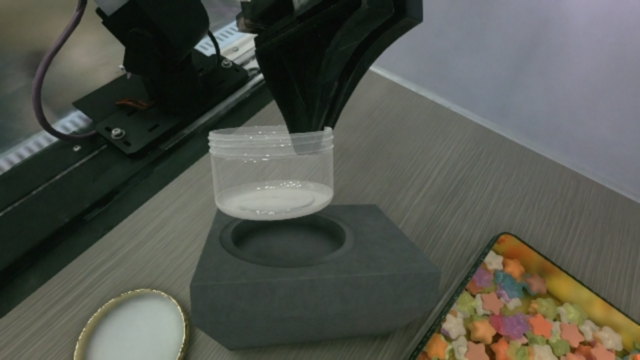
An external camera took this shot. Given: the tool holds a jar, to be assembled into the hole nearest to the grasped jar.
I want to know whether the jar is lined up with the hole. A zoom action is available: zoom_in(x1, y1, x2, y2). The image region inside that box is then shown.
zoom_in(160, 70, 410, 320)
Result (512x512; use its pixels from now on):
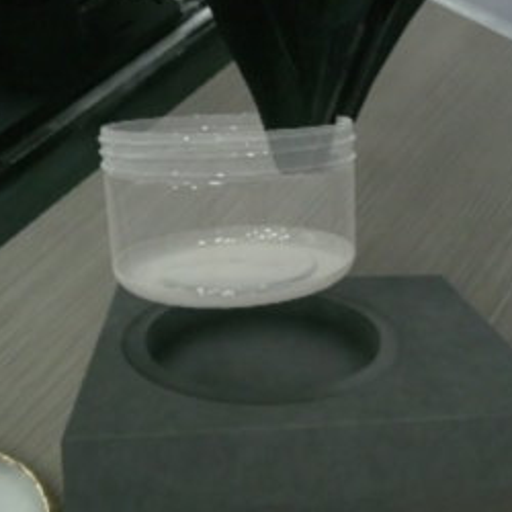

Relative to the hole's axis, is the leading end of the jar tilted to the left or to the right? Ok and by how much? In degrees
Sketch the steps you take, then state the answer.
Leading end at (238, 272)
50 mm back along its center line: (229, 128)
If it were straight, that would be at (239, 128)
The difference has a component of 10.1 px to the left
At about 3.07 px/mm, that's 10.1 / 3.07 = 3.3 mm
Its rear end leans asin(3.3 / 50) = 4° that way, so its leading end points to the right
Final answer: 4° right

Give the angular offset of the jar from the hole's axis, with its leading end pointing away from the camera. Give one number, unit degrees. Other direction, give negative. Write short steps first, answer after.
If it were straight, the jar would be seen about 70° from end-on
It's seen about 73° from end-on
Its rear end leans 73 - 70 = 3° further from the camera, so its leading end points nearer to the camera
Final answer: -3

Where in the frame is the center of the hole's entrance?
(265, 332)

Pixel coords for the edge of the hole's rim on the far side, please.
(264, 290)

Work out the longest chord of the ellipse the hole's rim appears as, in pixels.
237

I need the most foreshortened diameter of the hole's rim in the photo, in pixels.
101

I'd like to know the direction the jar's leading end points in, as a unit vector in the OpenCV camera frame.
[0.02, 0.97, 0.23]

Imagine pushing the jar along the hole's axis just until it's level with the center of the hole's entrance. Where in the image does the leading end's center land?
(237, 330)
